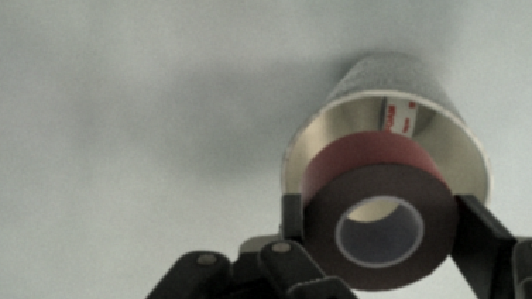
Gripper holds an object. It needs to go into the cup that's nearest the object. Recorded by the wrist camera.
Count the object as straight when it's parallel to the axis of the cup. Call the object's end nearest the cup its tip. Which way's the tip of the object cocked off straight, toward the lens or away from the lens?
Toward
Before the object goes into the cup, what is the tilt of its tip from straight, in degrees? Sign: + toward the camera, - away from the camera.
+3°
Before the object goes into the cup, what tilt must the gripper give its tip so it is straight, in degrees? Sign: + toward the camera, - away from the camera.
-3°
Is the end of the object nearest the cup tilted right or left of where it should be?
left
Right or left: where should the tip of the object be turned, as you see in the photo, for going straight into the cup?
right
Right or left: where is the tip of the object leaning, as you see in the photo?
left
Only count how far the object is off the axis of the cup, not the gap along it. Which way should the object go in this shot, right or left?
It should go right.
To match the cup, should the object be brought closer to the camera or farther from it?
Farther
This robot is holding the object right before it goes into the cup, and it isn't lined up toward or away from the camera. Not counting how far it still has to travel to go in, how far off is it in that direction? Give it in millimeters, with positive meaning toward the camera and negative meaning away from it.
+10.2 mm
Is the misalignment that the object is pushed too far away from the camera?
No
